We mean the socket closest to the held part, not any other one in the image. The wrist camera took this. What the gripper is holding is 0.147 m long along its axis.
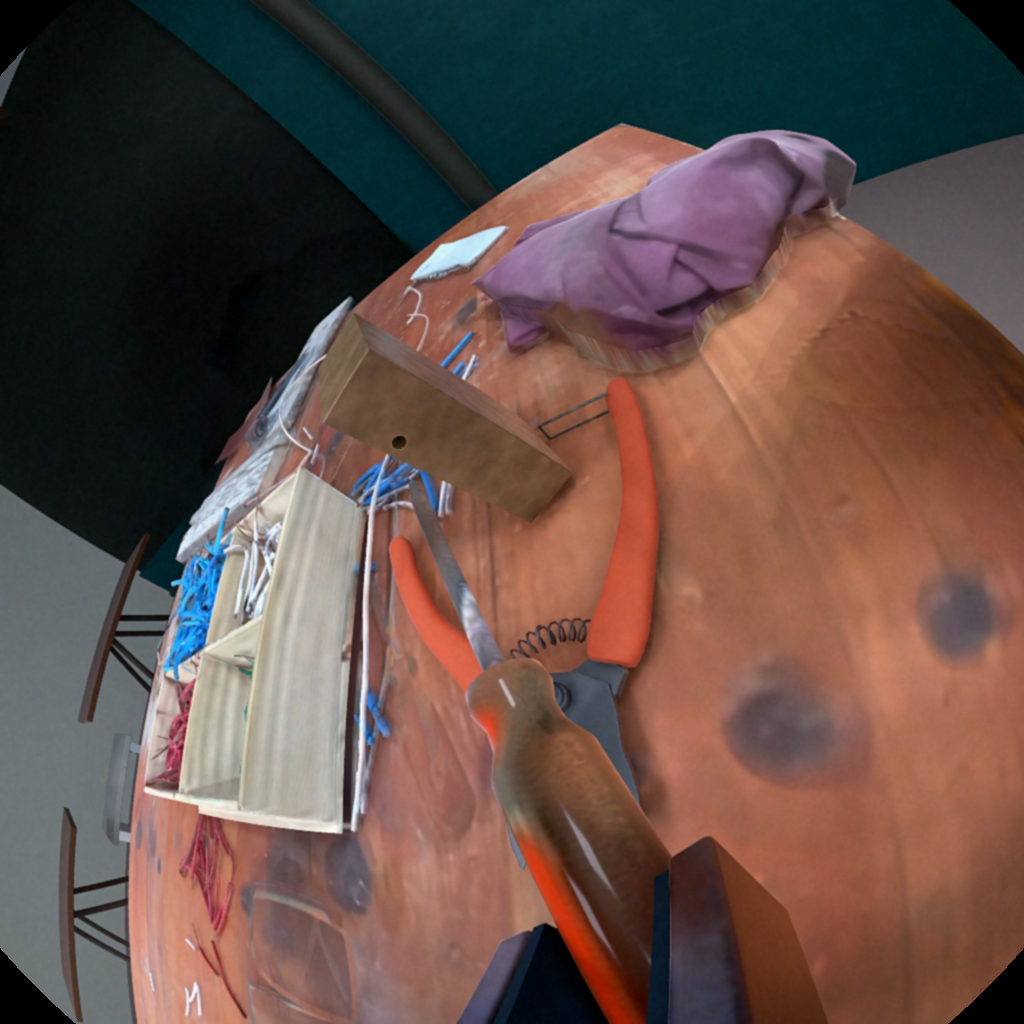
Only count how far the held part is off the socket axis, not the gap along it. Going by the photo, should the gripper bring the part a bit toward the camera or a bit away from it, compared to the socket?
A bit away from the camera, 5 mm.

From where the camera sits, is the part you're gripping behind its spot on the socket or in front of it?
In front

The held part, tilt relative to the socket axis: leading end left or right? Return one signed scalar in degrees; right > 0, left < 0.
-0.7

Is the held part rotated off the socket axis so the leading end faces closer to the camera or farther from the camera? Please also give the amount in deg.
farther, 0.7 degrees

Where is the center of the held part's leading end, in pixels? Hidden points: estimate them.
[412, 483]

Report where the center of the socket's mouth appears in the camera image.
[399, 442]

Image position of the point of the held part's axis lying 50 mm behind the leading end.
[471, 614]

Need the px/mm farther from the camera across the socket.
2.6

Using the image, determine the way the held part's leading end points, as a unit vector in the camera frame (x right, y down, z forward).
[-0.39, -0.55, 0.74]

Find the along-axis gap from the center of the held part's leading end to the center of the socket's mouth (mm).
34 mm

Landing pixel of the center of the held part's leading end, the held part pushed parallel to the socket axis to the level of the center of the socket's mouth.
[391, 431]

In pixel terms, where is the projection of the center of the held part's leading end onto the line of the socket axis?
[421, 496]

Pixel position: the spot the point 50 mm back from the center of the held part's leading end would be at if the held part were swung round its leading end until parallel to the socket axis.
[469, 617]
